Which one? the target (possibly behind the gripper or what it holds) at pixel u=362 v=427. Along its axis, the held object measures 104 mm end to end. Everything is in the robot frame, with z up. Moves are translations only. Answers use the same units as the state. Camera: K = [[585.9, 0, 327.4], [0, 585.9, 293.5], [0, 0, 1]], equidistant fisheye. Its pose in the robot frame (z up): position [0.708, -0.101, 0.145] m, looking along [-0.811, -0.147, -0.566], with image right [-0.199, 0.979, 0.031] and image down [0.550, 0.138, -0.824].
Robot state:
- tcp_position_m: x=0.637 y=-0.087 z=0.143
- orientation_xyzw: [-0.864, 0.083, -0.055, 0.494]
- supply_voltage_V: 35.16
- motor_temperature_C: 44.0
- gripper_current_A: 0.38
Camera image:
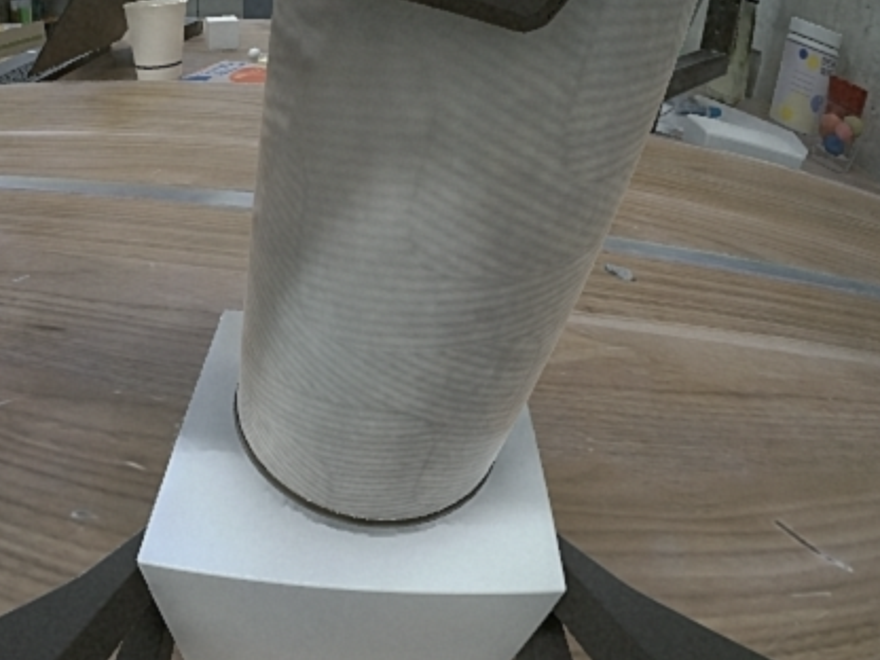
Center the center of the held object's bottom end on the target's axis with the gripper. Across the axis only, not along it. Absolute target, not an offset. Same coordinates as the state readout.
x=0.638 y=-0.088 z=0.143
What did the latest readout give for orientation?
[-0.864, 0.083, -0.055, 0.494]
